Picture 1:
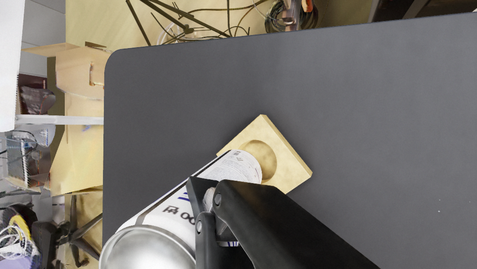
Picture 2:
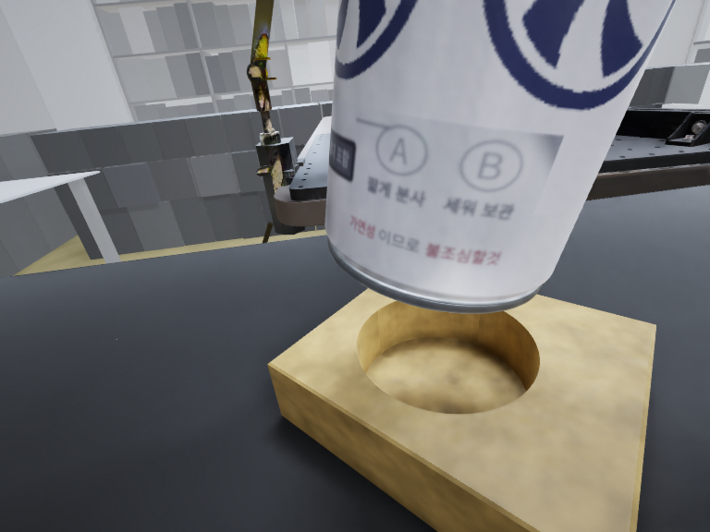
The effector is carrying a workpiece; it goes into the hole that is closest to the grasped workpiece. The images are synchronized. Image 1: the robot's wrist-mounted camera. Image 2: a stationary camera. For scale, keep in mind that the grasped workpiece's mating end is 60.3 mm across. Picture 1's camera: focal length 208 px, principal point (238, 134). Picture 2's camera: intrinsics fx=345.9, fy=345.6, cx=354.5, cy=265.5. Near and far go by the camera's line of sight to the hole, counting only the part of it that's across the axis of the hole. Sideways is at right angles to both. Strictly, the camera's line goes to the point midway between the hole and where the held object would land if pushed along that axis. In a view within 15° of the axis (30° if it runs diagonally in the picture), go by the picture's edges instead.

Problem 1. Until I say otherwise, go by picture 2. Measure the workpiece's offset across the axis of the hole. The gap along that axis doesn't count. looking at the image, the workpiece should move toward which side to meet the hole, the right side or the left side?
the right side
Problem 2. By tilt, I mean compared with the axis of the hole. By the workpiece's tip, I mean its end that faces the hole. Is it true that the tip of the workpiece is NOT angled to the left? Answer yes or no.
no
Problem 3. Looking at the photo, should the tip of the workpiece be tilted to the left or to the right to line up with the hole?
To the right.
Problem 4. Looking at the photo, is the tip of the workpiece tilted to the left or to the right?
To the left.
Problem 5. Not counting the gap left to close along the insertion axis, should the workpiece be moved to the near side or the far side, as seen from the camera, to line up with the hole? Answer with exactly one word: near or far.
far
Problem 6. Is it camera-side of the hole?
Yes.
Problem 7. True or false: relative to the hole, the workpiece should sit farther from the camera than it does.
True
